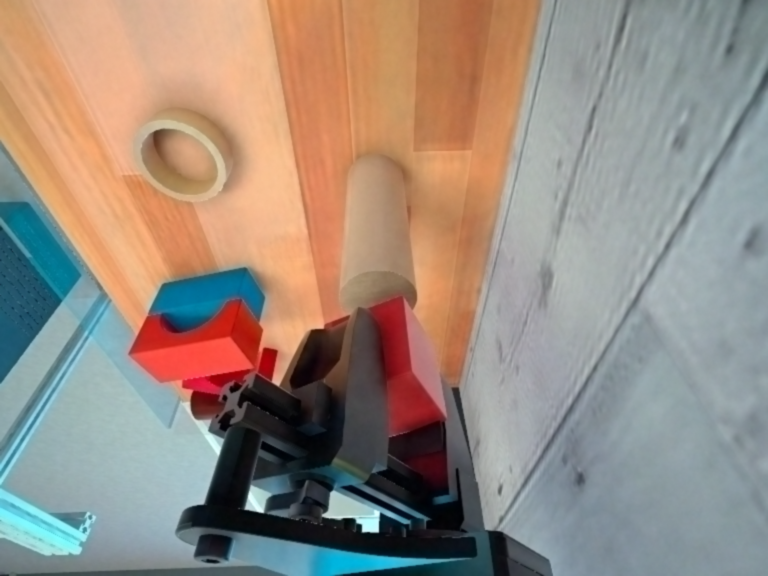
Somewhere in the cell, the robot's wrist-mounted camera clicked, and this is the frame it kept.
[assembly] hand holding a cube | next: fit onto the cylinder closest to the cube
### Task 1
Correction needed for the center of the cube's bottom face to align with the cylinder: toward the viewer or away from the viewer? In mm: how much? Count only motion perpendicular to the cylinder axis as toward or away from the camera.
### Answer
3.5 mm toward
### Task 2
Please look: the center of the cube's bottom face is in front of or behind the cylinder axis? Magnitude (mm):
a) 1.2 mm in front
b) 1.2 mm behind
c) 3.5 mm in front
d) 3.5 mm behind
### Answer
d
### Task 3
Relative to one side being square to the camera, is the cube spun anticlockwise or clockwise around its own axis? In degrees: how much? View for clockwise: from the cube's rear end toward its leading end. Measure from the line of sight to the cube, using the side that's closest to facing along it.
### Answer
24° anticlockwise
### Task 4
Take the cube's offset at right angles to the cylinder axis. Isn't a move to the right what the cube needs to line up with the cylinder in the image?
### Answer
No
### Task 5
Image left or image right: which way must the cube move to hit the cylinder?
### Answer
Image left
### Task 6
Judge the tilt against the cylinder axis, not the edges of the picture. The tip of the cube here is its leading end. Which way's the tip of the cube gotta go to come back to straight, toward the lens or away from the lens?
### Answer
Toward
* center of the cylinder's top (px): (378, 299)
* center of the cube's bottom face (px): (381, 334)
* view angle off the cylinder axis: 46°
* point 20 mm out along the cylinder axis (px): (379, 342)
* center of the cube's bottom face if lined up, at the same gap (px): (379, 328)
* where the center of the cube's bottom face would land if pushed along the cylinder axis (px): (380, 305)
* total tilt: 2°
